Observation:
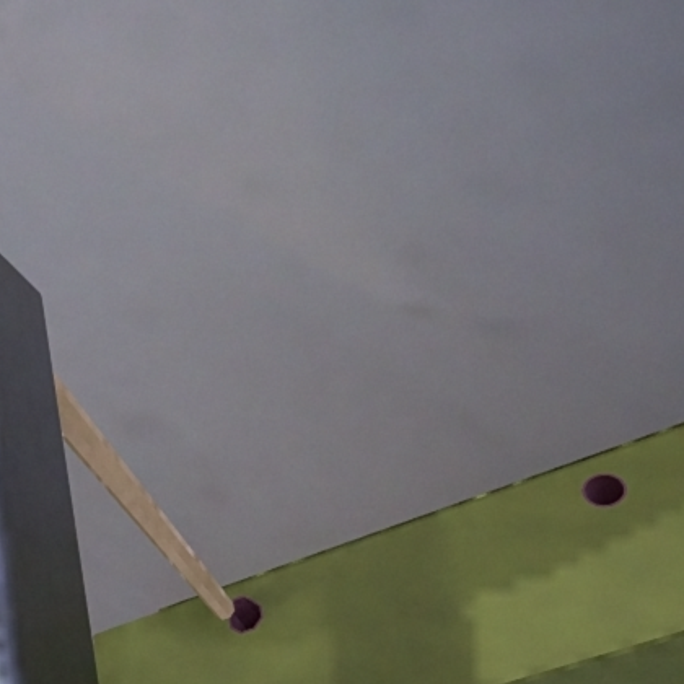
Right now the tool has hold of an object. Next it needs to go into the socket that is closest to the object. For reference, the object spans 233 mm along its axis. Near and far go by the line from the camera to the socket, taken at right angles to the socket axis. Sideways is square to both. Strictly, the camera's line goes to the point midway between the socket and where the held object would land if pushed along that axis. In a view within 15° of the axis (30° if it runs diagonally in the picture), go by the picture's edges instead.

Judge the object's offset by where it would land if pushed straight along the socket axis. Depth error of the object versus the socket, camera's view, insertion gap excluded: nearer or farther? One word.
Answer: nearer

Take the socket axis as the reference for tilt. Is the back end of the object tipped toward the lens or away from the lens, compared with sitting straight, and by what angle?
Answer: Toward the lens, 8.9°

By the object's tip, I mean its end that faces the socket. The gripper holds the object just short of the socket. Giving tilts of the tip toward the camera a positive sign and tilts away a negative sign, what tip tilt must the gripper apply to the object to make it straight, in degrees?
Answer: +8.9°

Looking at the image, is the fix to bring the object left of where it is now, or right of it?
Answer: The fix is to bring it right.

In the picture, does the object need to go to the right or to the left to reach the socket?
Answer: It needs to go to the right.

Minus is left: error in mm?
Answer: -2.6 mm
